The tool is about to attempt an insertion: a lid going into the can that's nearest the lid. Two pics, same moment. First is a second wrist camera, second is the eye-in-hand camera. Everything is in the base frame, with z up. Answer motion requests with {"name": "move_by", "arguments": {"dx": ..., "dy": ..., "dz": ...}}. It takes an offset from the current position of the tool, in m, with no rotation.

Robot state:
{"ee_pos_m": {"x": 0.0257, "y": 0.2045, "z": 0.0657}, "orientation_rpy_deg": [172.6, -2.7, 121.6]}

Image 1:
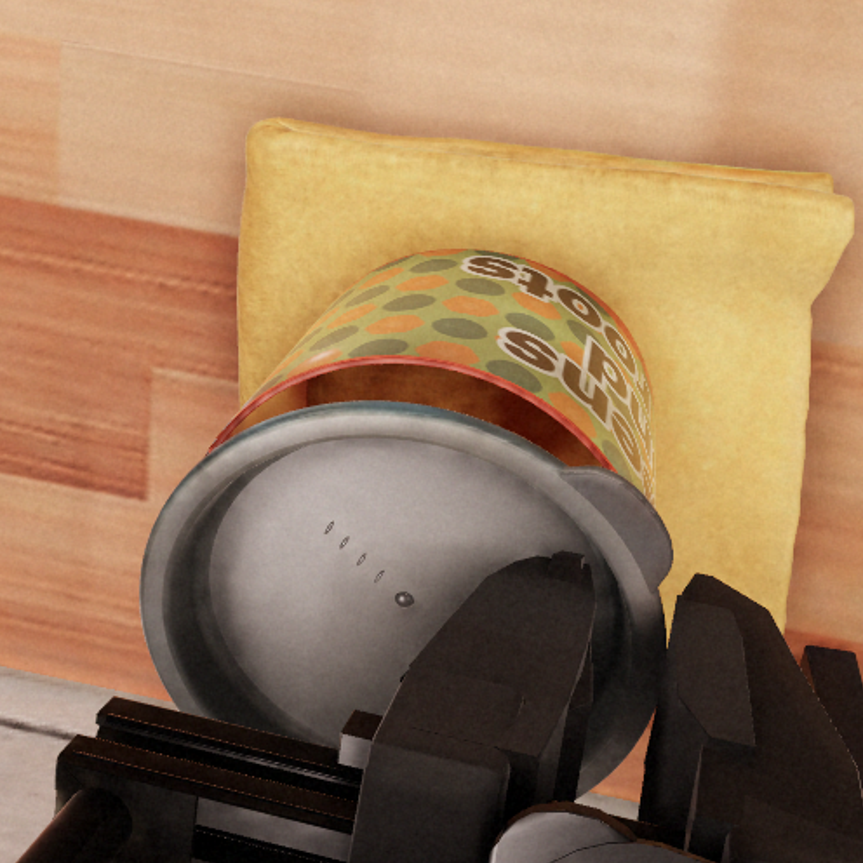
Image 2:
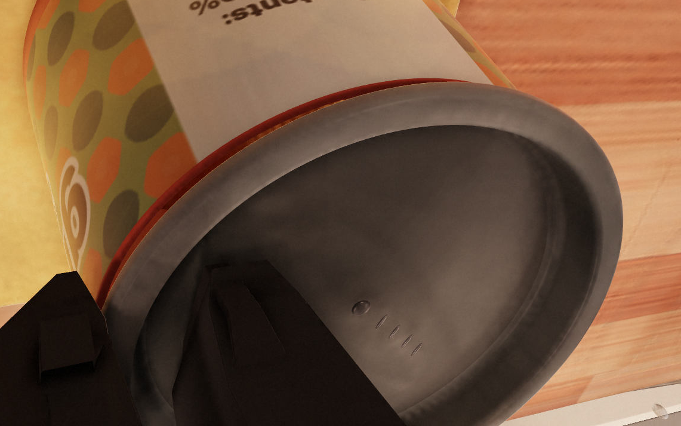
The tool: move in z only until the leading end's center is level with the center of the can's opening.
{"name": "move_by", "arguments": {"dx": 0.0000, "dy": 0.0000, "dz": -0.0032}}

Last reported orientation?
[172.6, -2.7, 121.6]
